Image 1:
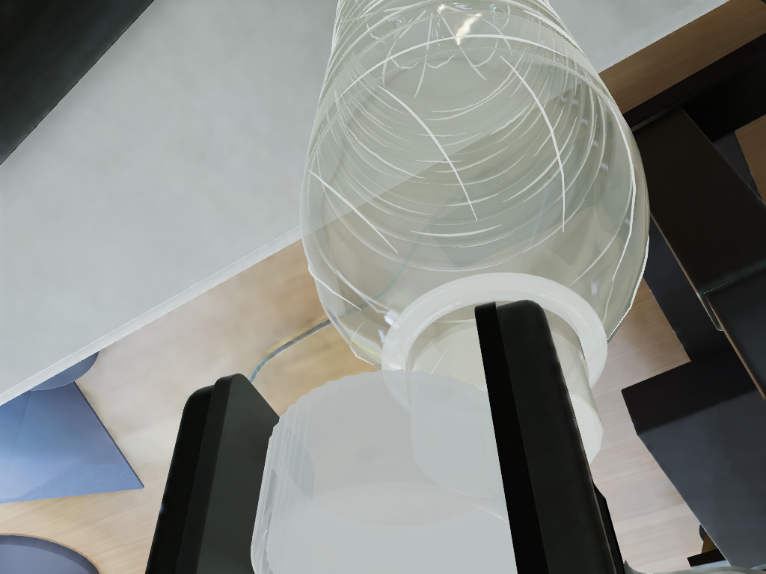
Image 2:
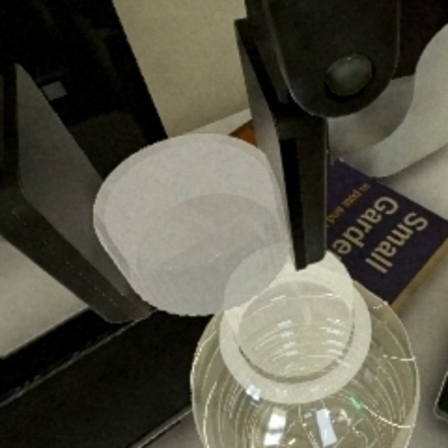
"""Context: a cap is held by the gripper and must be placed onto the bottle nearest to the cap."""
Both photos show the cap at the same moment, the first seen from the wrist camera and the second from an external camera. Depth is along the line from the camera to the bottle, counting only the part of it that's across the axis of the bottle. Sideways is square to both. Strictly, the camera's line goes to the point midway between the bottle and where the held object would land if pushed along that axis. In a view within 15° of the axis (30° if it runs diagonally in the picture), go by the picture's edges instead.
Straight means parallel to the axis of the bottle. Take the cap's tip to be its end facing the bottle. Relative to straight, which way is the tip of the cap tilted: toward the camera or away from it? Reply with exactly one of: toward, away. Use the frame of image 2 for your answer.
toward
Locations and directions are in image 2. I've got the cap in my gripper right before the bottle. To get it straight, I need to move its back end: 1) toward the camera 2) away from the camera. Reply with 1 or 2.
1
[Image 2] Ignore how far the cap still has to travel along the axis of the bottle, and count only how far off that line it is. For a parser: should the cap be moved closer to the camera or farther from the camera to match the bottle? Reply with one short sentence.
It should be moved closer to the camera.
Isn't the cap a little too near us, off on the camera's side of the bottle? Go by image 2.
No
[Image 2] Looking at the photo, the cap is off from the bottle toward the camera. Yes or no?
No
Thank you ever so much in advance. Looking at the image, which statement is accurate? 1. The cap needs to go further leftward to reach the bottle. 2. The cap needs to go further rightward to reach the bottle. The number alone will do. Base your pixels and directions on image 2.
2
